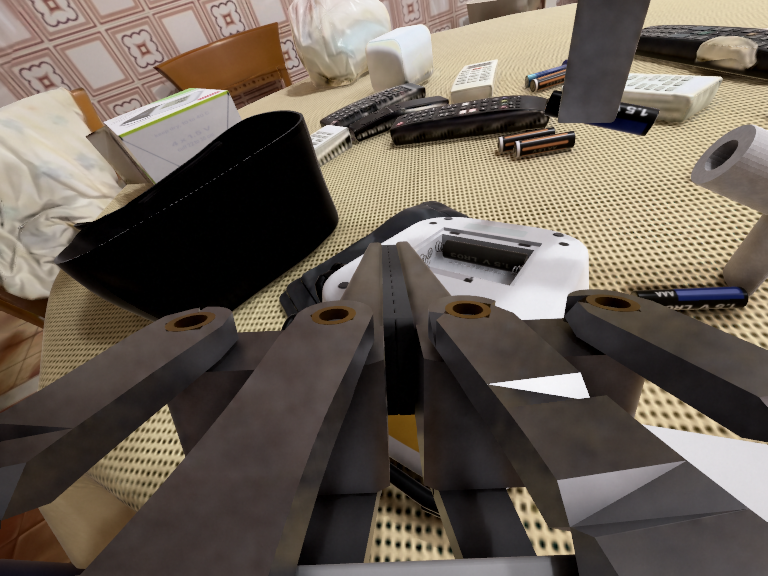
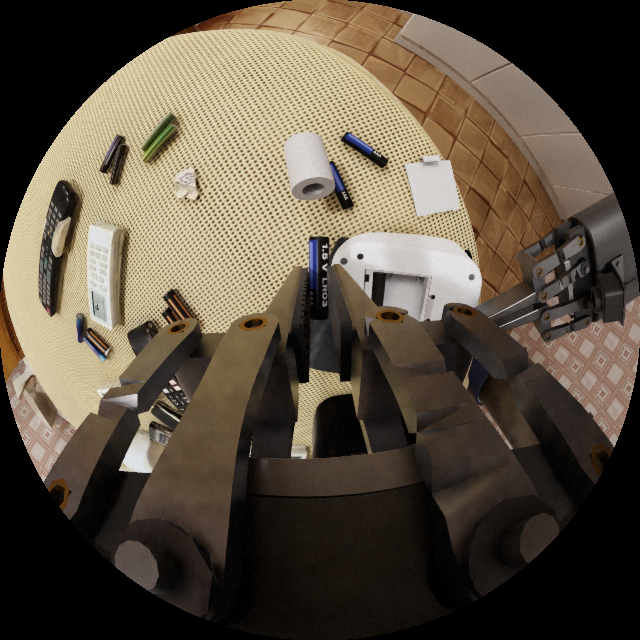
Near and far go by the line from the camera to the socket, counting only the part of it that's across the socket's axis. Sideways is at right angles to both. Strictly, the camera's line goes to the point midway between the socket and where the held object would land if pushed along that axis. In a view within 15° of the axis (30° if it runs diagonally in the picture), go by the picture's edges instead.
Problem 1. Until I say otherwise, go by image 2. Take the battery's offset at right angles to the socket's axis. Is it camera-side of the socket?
Yes.
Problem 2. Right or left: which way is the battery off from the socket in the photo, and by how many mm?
Left, 2.3 mm
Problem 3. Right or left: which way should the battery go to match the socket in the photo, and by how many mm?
Right, 2.3 mm
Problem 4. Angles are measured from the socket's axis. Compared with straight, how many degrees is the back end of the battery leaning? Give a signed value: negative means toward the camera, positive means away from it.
+13°
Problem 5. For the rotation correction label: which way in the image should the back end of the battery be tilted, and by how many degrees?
Right, 11°
